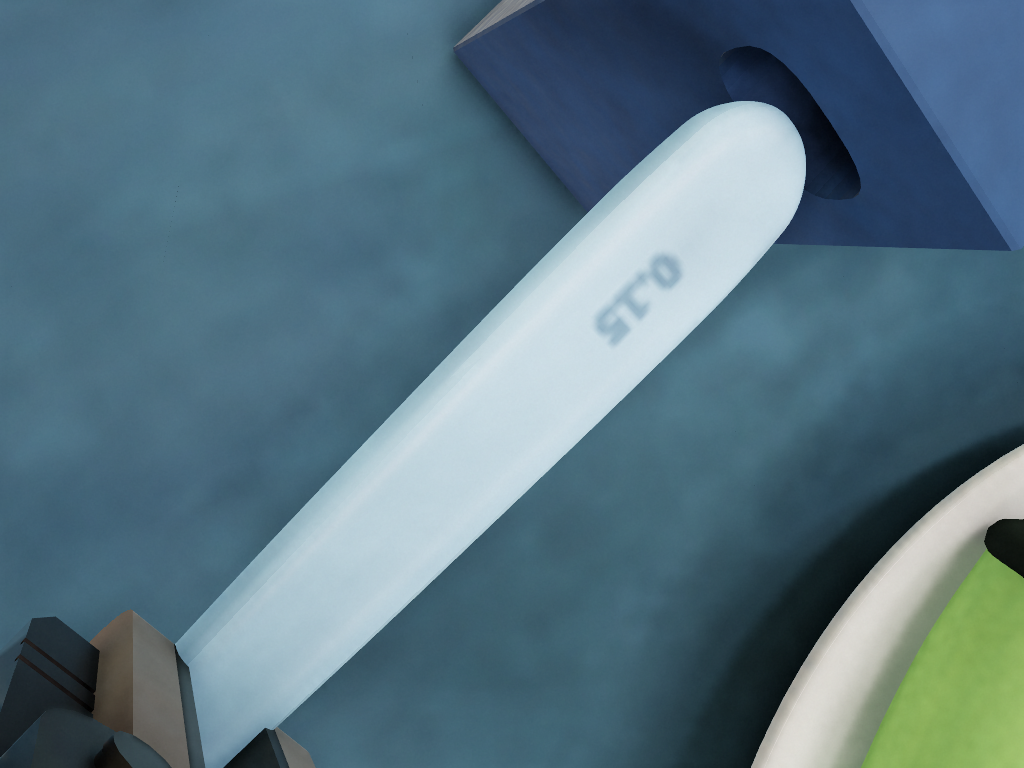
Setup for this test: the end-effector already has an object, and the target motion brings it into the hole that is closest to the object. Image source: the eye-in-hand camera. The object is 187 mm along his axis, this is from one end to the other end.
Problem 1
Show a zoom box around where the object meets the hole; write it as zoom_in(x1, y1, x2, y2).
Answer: zoom_in(340, 0, 970, 630)
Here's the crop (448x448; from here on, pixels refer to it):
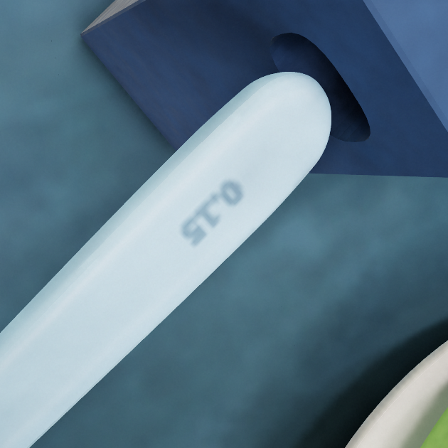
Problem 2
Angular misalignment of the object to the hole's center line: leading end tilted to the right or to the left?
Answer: right
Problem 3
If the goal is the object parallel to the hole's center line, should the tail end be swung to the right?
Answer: yes
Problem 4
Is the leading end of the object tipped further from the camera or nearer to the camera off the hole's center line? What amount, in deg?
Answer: nearer, 7°
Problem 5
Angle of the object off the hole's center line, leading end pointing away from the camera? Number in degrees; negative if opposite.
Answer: -7
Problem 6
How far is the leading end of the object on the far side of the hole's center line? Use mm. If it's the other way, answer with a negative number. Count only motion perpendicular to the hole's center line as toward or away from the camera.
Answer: -3.3
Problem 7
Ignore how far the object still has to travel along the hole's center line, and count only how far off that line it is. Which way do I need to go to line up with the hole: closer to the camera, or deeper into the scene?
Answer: Deeper into the scene.
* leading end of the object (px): (320, 87)
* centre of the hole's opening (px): (319, 90)
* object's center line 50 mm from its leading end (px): (53, 340)
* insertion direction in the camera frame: [0.68, -0.72, 0.14]
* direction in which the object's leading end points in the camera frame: [0.73, -0.69, 0.02]
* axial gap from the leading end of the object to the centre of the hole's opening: 1.4 mm
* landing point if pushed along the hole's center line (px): (327, 80)
